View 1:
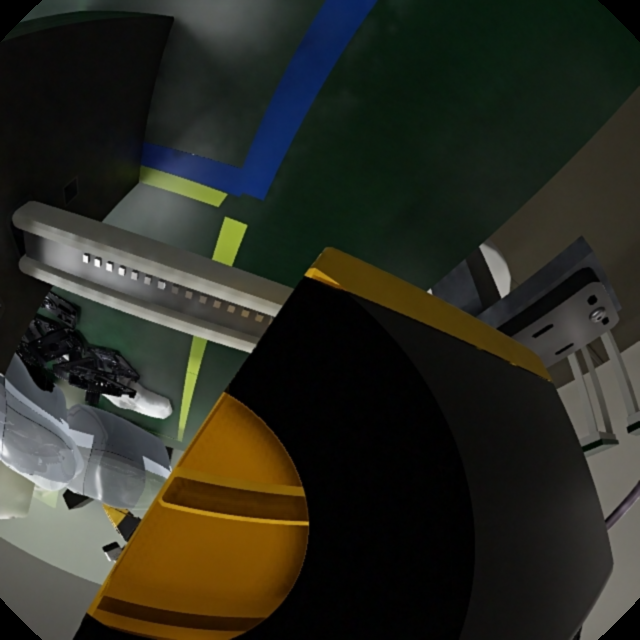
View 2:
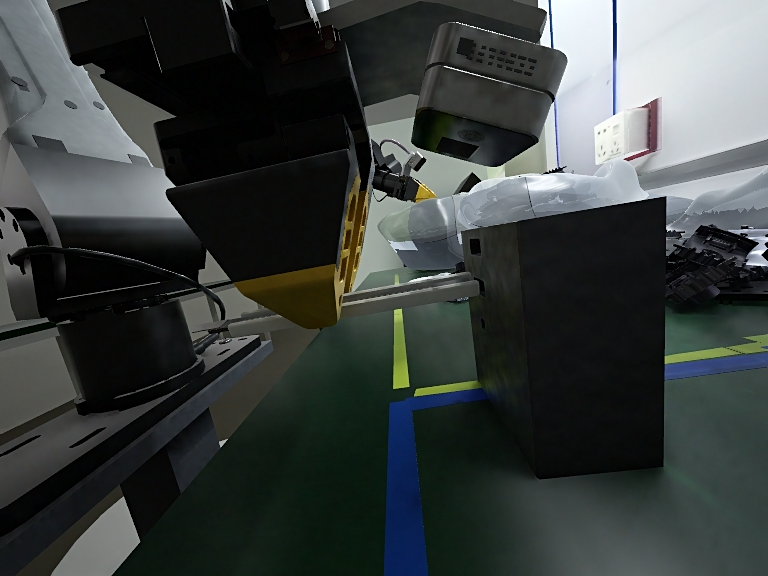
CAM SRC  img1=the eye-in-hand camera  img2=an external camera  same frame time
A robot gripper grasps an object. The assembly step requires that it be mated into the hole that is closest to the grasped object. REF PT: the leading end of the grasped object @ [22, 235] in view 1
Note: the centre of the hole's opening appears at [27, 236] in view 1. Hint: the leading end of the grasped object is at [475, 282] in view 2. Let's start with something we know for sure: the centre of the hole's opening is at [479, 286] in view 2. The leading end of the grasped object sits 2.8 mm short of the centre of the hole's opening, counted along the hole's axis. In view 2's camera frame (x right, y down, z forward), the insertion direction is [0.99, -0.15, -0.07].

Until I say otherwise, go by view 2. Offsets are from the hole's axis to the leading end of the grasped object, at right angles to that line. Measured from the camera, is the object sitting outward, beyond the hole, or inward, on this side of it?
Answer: Inward
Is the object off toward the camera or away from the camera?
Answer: toward the camera
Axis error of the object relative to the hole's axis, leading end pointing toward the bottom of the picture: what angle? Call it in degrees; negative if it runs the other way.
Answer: -1
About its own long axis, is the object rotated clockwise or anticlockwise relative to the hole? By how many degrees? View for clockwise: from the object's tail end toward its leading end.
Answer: clockwise, 12 degrees
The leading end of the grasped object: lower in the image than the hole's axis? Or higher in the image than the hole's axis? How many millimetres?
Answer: higher, 2.2 mm
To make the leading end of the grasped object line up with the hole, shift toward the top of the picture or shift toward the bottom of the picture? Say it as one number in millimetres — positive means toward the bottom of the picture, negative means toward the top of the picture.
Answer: +2.2
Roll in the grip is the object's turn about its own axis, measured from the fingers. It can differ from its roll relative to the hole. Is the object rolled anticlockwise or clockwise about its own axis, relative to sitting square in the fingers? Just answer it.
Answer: clockwise
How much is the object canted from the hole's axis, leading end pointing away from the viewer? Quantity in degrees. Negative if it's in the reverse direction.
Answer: -1
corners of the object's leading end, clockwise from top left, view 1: [9, 212], [30, 197], [35, 255], [17, 272]
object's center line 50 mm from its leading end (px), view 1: [223, 306]
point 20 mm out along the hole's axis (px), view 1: [87, 260]
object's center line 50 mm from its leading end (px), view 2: [368, 301]
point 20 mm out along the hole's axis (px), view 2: [436, 293]
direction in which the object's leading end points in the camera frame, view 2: [0.98, -0.18, -0.08]
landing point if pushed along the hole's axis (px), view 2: [481, 281]
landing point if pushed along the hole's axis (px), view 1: [15, 232]
